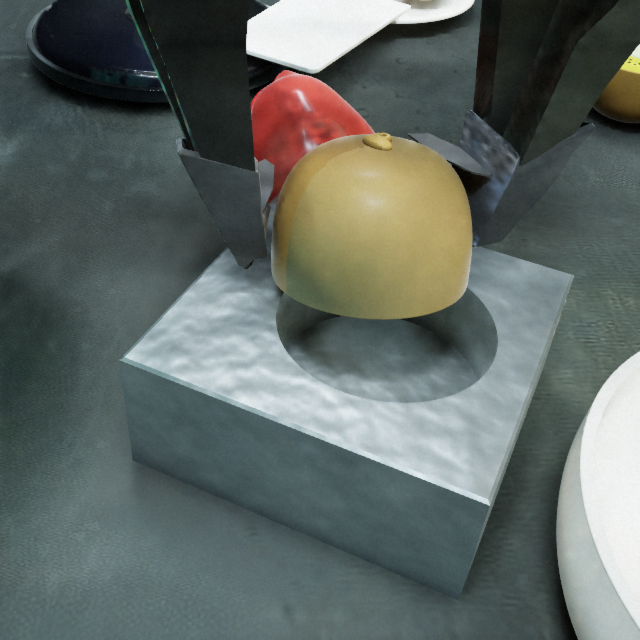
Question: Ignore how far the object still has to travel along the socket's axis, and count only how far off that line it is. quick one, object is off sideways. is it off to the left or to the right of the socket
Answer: to the left
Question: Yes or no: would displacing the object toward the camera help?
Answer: Yes
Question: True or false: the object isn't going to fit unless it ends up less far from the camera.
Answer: True
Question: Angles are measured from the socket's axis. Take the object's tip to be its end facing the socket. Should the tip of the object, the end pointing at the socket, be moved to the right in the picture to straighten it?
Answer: No
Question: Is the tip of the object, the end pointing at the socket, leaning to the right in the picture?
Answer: Yes
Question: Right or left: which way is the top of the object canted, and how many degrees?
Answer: Left, 4 degrees
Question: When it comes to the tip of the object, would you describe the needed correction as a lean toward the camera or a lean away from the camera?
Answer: Away
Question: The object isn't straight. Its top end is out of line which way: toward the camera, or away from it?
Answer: away
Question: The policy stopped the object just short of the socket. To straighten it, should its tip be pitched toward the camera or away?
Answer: Its tip should be pitched away from the camera.
